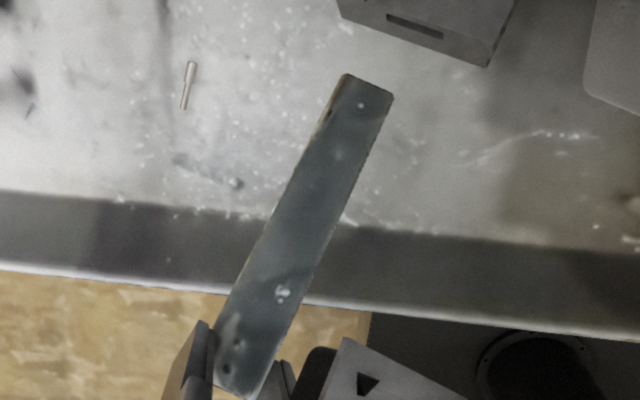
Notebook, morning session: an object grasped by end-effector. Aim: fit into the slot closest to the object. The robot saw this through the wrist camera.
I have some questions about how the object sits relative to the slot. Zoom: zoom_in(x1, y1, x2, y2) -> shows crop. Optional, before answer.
zoom_in(220, 10, 550, 340)
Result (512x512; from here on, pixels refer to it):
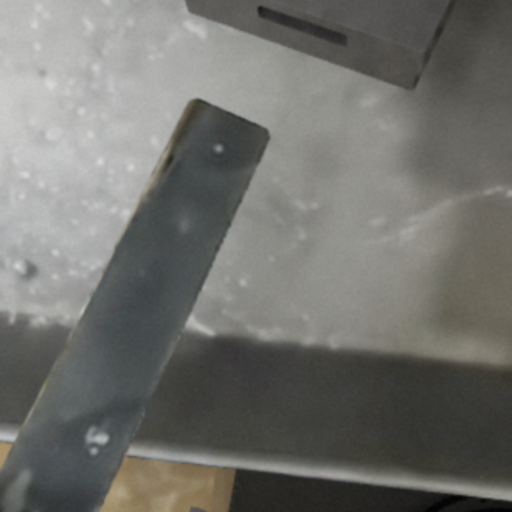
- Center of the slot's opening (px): (301, 25)
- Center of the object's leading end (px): (231, 114)
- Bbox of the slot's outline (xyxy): [257, 6, 347, 46]
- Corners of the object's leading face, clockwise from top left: (191, 93), (272, 127), (271, 134), (192, 101)
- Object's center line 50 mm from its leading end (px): (147, 290)
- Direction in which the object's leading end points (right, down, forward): [0.43, -0.90, 0.07]
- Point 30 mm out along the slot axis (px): (251, 128)

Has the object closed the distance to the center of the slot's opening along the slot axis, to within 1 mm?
No
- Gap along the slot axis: 28.7 mm
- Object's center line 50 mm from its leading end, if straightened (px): (145, 289)
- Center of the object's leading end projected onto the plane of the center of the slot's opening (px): (280, 15)
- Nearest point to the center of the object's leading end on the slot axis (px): (253, 124)

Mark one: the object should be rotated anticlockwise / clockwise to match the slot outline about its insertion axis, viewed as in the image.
anticlockwise

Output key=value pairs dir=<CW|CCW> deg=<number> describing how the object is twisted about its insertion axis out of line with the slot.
dir=CW deg=7

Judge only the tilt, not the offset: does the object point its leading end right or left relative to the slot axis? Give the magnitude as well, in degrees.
Left, 1°

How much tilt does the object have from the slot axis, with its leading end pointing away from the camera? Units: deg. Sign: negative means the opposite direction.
1
